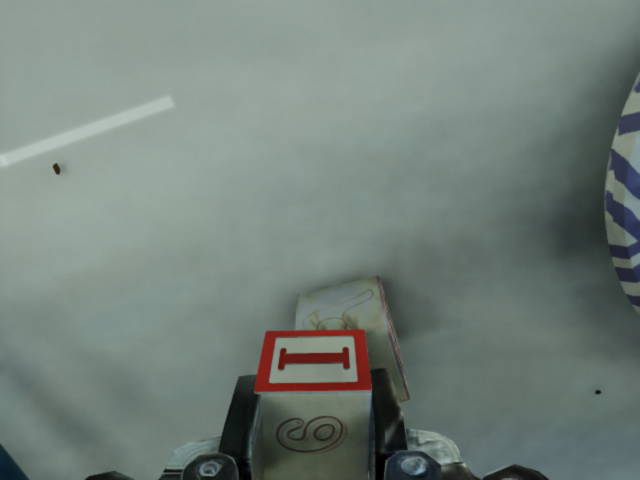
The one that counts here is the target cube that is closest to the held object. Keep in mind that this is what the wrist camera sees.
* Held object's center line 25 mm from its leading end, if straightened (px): x=315, y=433
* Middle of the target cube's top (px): x=353, y=376
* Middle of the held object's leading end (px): x=315, y=372
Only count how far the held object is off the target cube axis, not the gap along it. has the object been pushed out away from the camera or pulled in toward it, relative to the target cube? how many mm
pulled in toward the camera, 4.3 mm
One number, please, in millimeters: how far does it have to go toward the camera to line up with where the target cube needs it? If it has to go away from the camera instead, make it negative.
-4.3 mm
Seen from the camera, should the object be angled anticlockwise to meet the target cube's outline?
Yes
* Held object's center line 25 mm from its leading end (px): x=314, y=428
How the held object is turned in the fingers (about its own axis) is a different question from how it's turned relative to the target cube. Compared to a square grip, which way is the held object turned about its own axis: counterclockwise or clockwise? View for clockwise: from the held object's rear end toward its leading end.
Clockwise
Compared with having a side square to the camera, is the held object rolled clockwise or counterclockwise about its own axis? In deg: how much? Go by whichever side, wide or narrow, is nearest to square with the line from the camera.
Counterclockwise, 1°
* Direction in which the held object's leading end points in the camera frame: [0.00, -0.37, 0.93]
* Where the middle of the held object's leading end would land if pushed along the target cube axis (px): x=315, y=367
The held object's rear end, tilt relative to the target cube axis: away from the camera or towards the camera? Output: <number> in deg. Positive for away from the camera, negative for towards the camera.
-5
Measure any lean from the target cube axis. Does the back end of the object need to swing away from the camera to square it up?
Yes
